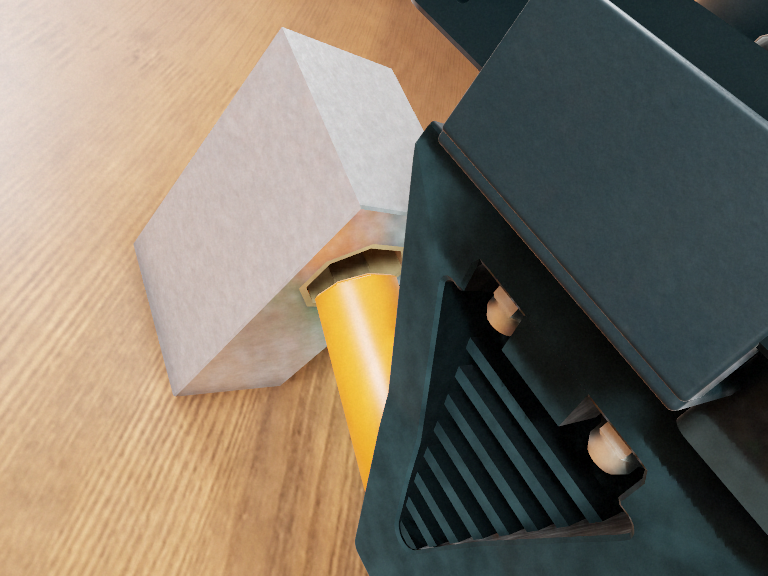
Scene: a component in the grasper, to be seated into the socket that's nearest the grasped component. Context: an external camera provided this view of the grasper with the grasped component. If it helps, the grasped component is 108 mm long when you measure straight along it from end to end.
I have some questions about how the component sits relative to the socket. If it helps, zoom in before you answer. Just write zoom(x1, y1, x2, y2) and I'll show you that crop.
zoom(280, 210, 500, 430)
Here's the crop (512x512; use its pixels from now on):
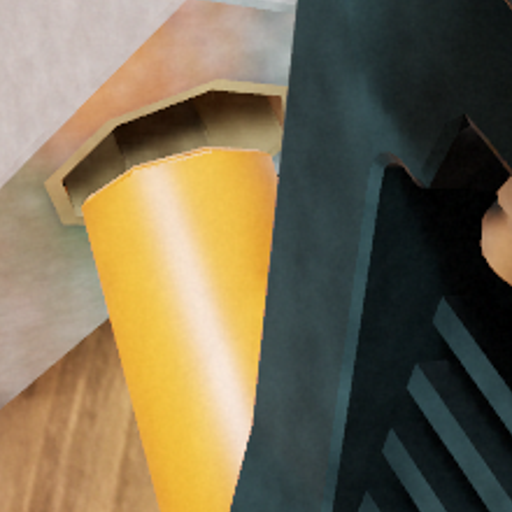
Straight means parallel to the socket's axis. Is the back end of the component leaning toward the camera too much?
No
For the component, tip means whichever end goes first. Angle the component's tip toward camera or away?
away
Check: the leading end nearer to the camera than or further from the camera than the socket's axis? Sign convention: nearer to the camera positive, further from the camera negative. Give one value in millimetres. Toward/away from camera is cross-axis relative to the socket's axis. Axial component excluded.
-0.3
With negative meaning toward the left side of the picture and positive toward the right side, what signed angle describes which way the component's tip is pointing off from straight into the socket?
+6°
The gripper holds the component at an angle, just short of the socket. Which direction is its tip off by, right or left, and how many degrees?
Right, 6 degrees
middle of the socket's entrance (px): [176, 157]
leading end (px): [176, 183]
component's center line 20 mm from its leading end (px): [233, 386]
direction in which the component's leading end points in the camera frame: [-0.27, -0.91, 0.30]
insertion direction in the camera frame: [-0.36, -0.85, 0.39]
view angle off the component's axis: 72 degrees
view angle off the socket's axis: 66 degrees
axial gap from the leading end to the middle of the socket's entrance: 2.4 mm
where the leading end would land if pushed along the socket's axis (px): [167, 162]
